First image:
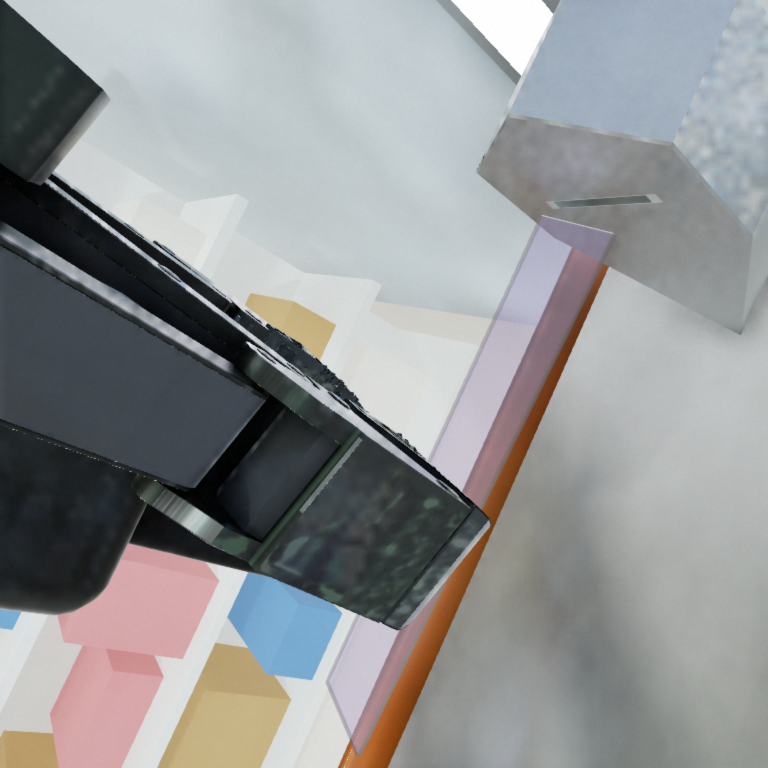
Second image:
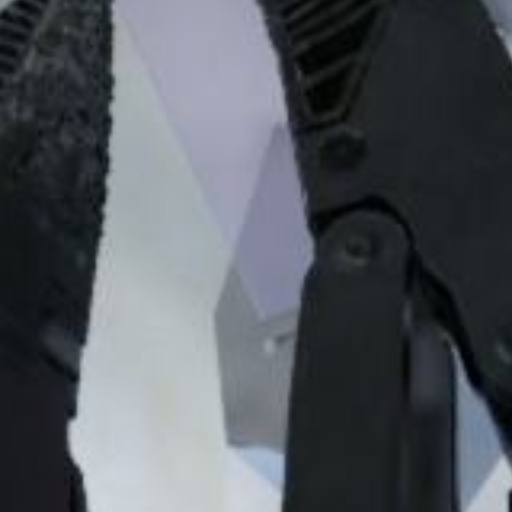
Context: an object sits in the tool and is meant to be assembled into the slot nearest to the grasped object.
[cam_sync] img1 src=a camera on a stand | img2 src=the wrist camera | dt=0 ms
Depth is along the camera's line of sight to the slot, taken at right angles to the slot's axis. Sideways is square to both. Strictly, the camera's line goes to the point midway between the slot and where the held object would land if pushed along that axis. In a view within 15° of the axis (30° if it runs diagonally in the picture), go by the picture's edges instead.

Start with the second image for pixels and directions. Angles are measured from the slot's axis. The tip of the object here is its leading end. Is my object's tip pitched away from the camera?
No.
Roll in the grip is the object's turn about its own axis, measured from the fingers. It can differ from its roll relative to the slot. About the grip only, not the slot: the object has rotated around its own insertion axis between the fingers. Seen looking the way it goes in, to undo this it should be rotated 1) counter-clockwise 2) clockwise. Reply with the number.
2
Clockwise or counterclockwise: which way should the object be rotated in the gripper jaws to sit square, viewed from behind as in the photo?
Clockwise
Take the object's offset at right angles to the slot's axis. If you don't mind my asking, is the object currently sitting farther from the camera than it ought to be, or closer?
closer
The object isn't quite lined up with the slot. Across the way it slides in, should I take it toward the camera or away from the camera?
away
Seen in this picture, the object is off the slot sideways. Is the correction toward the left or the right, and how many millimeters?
Toward the left, 1.1 mm
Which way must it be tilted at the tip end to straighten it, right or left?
right
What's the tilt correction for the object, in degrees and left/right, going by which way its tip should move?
15° right
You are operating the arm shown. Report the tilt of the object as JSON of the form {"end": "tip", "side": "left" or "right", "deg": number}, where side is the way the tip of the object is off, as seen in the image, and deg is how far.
{"end": "tip", "side": "left", "deg": 15}
